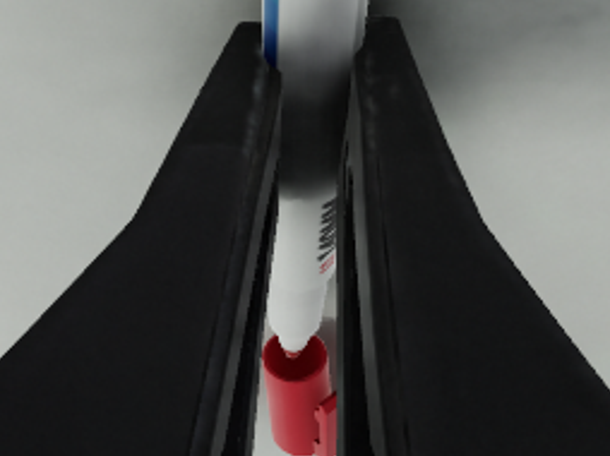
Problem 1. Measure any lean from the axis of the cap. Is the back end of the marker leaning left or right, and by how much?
Right, 3°
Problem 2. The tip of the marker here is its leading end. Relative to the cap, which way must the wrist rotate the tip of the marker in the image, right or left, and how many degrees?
Right, 3 degrees
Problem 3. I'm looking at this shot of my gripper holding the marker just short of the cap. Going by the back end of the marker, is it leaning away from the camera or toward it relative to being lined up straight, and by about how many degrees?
Toward the camera, 2°
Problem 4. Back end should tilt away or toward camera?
away
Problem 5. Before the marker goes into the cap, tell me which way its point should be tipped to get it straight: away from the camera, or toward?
Toward
